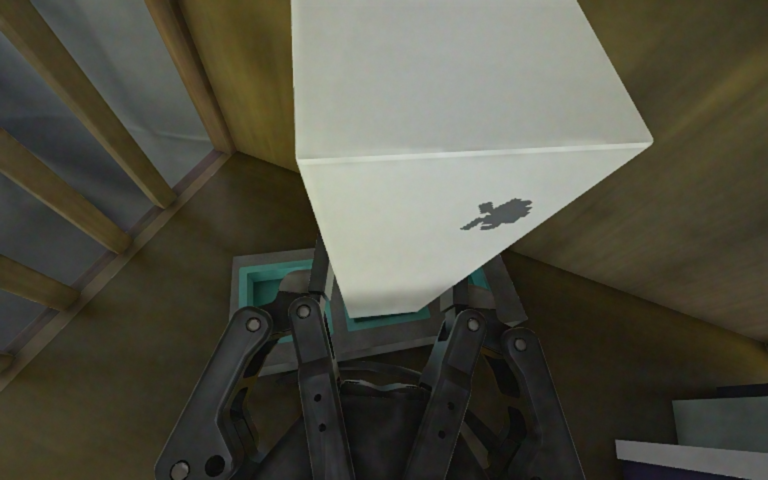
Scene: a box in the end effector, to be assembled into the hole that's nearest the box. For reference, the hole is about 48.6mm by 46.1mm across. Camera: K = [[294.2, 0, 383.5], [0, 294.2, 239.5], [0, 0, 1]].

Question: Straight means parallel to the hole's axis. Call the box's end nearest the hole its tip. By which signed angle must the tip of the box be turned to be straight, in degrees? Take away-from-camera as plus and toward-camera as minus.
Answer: -10°

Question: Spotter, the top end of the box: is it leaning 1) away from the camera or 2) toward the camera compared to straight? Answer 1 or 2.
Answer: 2

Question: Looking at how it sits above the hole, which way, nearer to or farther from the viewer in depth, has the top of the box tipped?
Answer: Toward the viewer

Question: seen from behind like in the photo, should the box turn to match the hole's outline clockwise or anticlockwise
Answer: anticlockwise

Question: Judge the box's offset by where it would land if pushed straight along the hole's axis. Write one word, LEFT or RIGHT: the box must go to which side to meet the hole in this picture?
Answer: RIGHT

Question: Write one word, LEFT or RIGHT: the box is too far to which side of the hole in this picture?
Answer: LEFT

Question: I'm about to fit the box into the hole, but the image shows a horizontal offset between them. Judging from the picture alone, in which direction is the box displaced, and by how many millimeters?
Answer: Left, 2.2 mm.

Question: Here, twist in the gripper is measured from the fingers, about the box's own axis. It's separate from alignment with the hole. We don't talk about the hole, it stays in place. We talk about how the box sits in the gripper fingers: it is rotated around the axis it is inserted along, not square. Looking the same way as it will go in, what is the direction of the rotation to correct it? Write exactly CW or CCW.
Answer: CW
